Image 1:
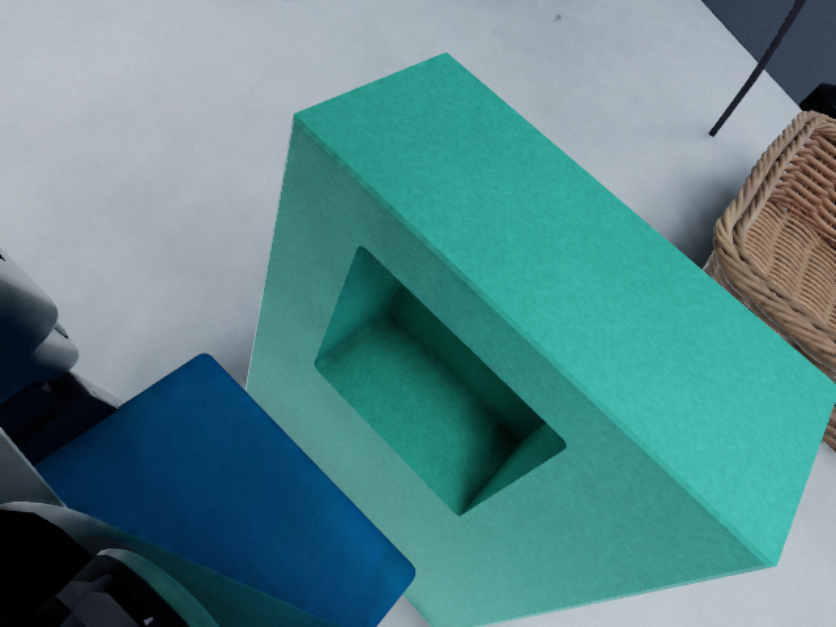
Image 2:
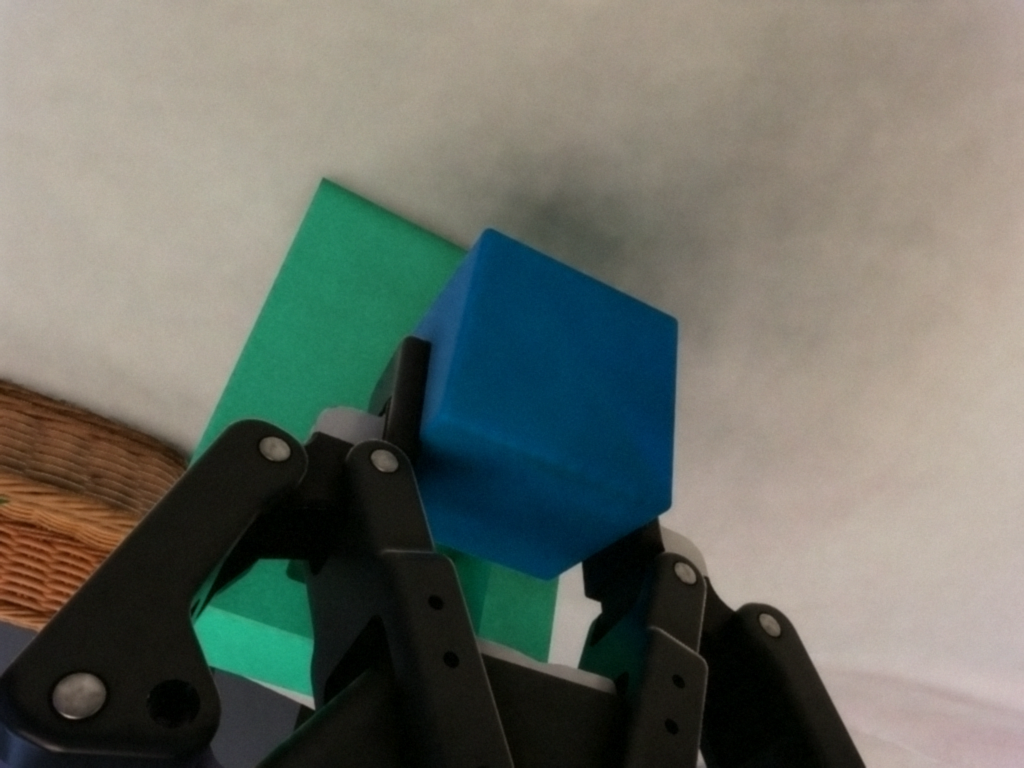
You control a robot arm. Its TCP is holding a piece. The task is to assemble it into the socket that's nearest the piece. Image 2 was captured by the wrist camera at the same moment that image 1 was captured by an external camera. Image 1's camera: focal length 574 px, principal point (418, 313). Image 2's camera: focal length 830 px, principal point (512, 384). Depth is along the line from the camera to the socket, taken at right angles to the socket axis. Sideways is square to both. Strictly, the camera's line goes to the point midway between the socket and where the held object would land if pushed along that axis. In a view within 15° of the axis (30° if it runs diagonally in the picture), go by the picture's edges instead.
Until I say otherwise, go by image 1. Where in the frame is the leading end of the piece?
(289, 497)
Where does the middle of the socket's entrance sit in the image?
(415, 397)
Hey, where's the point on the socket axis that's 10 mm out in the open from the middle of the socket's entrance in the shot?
(384, 426)
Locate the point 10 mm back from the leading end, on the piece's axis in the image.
(247, 535)
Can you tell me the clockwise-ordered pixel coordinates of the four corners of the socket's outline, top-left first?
(359, 242), (570, 446), (458, 517), (312, 366)
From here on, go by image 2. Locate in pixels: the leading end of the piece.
(473, 459)
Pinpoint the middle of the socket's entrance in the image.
(408, 519)
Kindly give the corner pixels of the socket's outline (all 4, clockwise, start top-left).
(344, 403), (508, 472), (476, 643), (284, 576)
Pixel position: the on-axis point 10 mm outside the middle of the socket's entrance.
(422, 505)
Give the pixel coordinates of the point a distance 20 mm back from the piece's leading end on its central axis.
(510, 424)
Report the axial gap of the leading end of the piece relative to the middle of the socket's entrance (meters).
0.0323
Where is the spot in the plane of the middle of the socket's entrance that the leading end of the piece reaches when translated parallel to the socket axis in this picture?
(422, 507)
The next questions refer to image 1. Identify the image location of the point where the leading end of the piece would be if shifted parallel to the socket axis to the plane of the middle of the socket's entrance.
(399, 397)
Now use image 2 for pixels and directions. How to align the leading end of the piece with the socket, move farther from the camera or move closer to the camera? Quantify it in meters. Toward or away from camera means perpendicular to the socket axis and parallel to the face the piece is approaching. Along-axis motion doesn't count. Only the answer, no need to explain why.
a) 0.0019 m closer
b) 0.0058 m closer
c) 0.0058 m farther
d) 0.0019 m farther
b
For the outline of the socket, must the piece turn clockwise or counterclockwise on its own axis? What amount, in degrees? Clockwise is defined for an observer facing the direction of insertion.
1° clockwise
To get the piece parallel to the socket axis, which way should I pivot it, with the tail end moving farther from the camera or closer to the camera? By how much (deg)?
1° farther
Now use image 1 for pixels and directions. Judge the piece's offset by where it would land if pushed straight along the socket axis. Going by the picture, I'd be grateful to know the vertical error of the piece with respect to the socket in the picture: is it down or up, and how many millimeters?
Up, 2.5 mm
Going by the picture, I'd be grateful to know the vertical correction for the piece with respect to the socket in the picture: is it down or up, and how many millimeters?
Down, 2.5 mm
